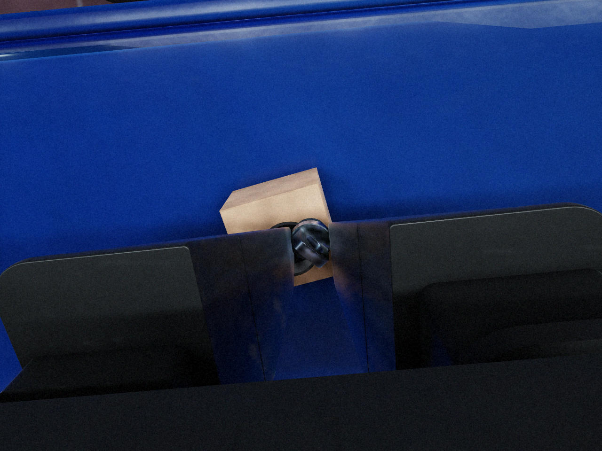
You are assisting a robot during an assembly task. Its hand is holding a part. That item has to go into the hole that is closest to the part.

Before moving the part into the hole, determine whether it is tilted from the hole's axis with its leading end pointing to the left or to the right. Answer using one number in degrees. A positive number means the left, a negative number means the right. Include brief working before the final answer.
Leading end at (310, 232)
10 mm back along its center line: (311, 249)
If it were straight, that would be at (310, 243)
The difference has a component of 0.5 px to the right
At about 3.5 px/mm, that's 0.5 / 3.5 = 0.1 mm
Its back end leans asin(0.1 / 10) = 1° that way, so its leading end points to the left
So: 1
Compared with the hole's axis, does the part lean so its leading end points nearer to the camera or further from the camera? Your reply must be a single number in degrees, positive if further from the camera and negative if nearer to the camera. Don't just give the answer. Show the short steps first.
If it were straight, the part would be seen about 19° from end-on
It's seen about 29° from end-on
Its back end leans 29 - 19 = 10° further from the camera, so its leading end points nearer to the camera
So: -10
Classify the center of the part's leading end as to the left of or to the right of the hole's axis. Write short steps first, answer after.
Leading end at (310, 232), hole at (289, 249)
Gap along the axis ≈ 2.0 mm
Pushed straight in, it lands at (310, 230)
Its miss has a component of 19.9 px to the right
Scale that way ≈ 3.19 px/mm
Offset = 19.9 / 3.19 = 6.2 mm
So: right
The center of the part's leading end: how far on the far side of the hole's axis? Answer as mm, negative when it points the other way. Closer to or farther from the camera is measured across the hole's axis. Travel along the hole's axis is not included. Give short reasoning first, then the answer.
Leading end at (310, 232), hole at (289, 249)
Gap along the axis ≈ 2.0 mm
Pushed straight in, it lands at (310, 230)
Its miss has a component of 20.2 px nearer to the camera
Scale that way ≈ 2.99 px/mm
Offset = 20.2 / 2.99 = 6.8 mm
So: -6.8
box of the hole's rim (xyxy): [263, 224, 316, 273]
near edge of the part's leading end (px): (311, 217)
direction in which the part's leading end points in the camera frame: [0.00, -0.47, 0.88]
